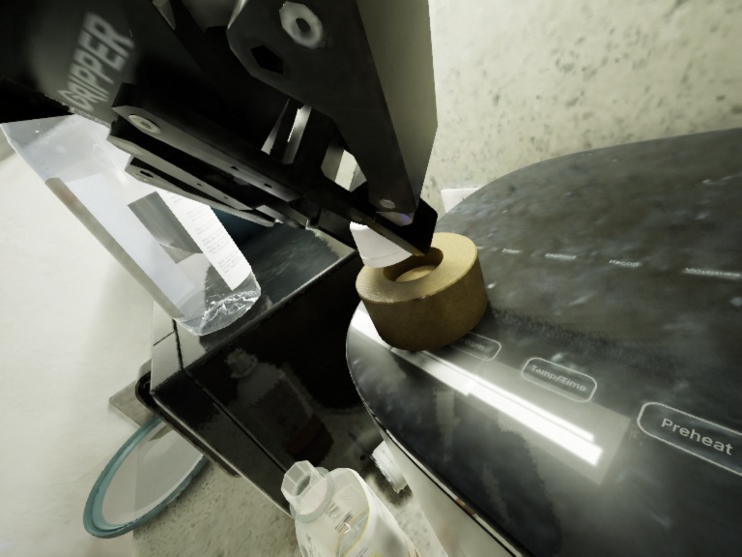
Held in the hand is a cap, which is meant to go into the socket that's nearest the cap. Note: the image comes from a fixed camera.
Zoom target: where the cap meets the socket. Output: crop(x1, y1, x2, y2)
crop(330, 180, 480, 330)
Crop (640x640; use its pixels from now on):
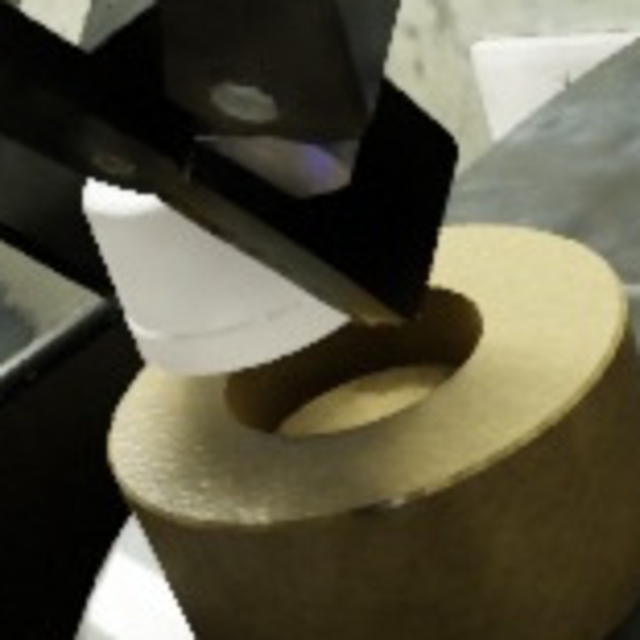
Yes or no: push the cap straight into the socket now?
No. Move the cap 0.0076 m to the right and 0.0011 m nearer to the camera. Then push it straight in.
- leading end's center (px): [259, 305]
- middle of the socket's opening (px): [349, 355]
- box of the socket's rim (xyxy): [224, 284, 483, 435]
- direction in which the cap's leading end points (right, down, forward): [0.35, 0.82, 0.46]
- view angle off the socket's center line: 62°
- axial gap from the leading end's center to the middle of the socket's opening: 0.0095 m
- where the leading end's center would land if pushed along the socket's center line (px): [286, 374]
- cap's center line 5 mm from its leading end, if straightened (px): [245, 267]
